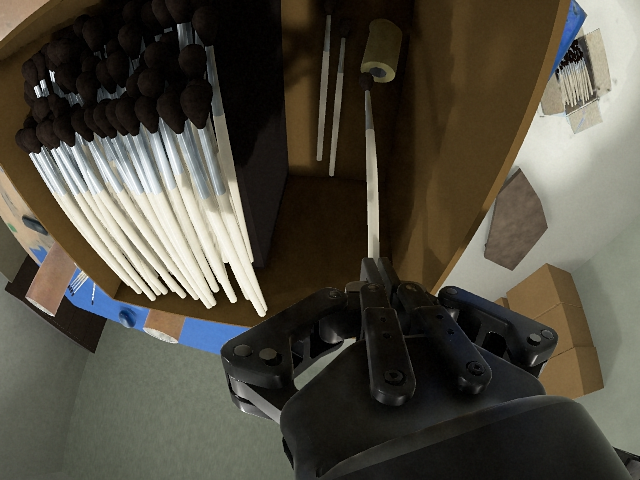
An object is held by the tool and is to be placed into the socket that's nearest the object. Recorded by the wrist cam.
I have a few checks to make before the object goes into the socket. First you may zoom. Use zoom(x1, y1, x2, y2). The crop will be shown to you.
zoom(320, 60, 420, 160)
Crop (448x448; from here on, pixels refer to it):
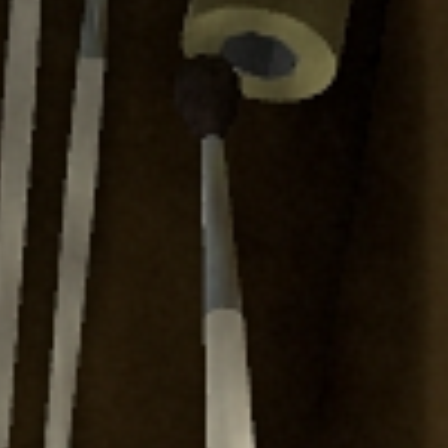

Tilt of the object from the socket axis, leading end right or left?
left

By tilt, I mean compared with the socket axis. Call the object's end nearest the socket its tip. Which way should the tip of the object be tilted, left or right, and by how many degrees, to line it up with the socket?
Right, 12.5 degrees

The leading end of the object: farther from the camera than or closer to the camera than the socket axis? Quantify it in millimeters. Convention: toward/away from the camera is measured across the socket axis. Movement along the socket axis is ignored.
farther, 1.8 mm

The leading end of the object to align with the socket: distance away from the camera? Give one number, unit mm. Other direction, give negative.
-1.8

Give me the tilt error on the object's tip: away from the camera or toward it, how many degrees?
Away from the camera, 10.0°

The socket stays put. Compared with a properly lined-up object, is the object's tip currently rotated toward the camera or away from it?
The tip is rotated 10.0° away from the camera.

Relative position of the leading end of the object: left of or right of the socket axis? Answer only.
left

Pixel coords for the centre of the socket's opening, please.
(259, 56)

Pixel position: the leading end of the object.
(205, 64)

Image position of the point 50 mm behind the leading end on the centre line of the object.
(221, 278)

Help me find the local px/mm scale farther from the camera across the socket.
3.1

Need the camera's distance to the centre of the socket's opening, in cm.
24.3 cm

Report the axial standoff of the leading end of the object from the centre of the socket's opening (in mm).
3.7 mm

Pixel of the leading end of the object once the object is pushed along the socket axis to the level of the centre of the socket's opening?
(208, 49)

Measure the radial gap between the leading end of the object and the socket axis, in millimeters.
9.3 mm
